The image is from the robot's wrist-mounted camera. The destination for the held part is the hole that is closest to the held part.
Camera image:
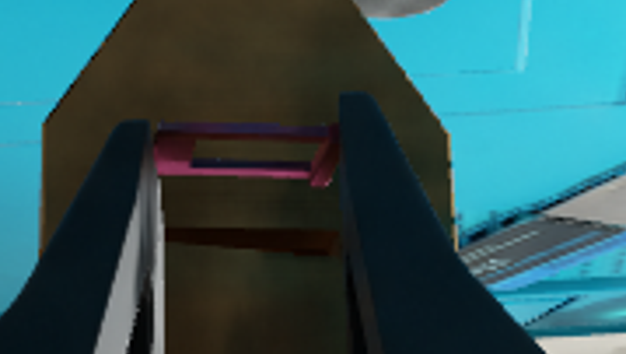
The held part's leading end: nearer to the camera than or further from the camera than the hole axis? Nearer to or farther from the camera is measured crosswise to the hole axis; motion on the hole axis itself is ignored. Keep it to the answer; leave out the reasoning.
Further
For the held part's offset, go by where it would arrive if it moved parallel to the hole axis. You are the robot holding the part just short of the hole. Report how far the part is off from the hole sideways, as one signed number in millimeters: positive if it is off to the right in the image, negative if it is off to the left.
-4.0 mm
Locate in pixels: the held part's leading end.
[238, 176]
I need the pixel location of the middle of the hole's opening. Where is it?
[253, 242]
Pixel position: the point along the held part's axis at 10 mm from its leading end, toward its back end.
[250, 142]
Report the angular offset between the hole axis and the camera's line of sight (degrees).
18°
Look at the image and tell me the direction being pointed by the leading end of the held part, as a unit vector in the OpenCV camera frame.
[-0.17, 0.31, 0.94]
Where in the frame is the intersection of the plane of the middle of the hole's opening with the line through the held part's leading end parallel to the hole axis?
[227, 208]
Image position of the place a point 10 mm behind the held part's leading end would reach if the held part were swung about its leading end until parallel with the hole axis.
[249, 143]
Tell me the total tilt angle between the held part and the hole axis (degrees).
1°
